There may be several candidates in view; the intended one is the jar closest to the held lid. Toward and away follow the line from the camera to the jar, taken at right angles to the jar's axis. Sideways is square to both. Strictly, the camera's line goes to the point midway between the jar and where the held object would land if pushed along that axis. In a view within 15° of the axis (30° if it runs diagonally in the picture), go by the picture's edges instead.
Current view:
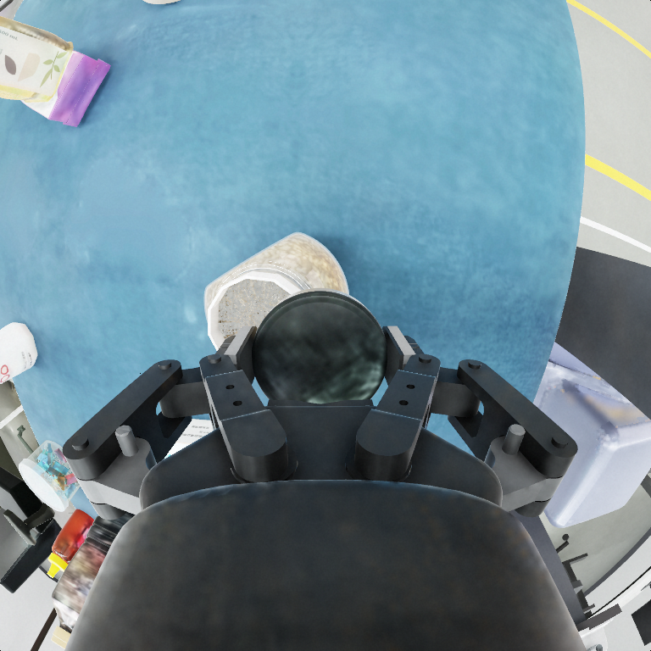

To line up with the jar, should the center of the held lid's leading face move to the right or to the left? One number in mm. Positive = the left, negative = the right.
33.7

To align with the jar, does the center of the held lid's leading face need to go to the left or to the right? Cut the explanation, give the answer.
Left

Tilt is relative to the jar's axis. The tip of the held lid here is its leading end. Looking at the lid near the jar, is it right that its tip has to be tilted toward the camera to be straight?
Yes

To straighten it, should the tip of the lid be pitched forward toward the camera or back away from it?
The tip should be pitched forward toward the camera.

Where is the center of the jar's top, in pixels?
(256, 329)

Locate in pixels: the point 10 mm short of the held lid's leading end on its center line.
(319, 357)

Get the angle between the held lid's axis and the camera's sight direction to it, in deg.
17

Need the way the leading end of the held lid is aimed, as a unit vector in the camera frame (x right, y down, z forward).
[-0.02, -0.22, 0.98]

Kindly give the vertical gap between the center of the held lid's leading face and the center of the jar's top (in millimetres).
6.2

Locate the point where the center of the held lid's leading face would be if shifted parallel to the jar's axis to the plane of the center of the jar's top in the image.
(320, 346)
